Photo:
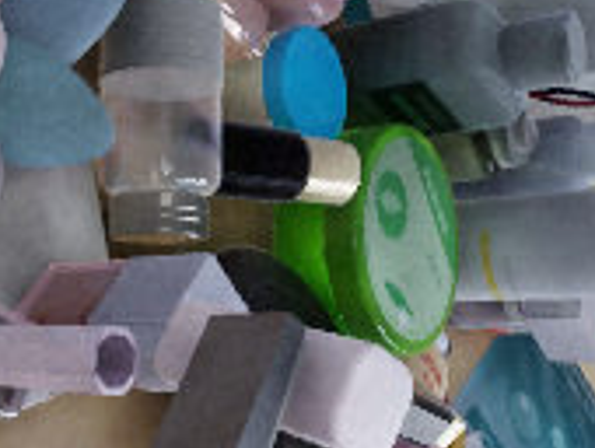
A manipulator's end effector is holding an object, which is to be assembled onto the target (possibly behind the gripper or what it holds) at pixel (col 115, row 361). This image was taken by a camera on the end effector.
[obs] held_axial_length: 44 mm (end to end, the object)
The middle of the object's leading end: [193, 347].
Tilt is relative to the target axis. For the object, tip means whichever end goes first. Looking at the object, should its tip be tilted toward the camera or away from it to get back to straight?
toward

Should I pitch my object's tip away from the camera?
No.

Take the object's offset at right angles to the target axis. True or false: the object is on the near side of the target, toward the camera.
False

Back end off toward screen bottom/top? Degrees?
Toward screen bottom, 10°

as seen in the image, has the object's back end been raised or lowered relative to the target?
it's been lowered.

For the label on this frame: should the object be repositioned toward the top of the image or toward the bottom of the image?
Bottom

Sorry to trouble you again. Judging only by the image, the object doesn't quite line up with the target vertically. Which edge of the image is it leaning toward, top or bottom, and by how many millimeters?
Top, 3.2 mm

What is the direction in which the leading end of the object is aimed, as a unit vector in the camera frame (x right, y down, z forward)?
[-0.61, -0.11, 0.78]

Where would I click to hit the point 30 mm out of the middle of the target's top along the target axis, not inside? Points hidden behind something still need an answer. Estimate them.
[237, 367]

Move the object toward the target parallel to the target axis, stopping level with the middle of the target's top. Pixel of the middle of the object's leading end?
[131, 345]
